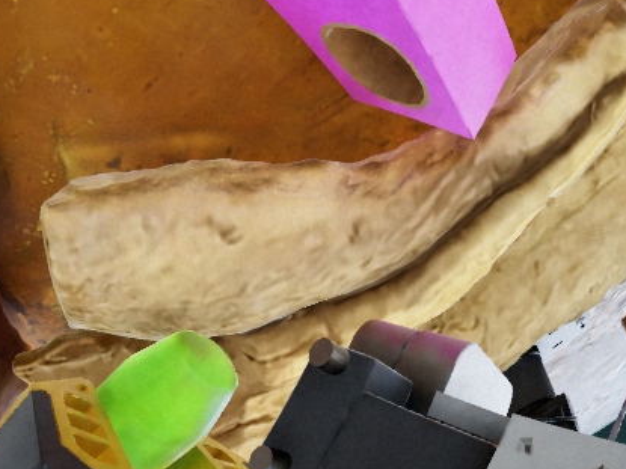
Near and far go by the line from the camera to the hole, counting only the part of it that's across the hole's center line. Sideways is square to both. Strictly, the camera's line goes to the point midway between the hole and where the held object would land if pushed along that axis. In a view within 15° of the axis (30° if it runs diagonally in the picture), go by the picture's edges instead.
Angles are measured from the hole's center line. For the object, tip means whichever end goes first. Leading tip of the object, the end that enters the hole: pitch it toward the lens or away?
Away

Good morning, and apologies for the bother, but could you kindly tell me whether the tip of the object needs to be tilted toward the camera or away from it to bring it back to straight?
Away

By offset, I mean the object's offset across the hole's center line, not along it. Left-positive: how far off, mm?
-14.0 mm

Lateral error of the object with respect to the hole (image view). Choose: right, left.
Right

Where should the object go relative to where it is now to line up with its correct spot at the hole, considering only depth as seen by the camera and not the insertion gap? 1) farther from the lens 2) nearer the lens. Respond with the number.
1

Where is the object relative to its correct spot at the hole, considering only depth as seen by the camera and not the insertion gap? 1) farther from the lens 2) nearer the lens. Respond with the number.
2

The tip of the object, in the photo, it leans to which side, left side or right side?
right

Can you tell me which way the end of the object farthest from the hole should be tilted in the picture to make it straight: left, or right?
Right

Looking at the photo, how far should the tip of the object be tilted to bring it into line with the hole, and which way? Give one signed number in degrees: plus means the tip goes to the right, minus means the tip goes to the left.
-3.8°
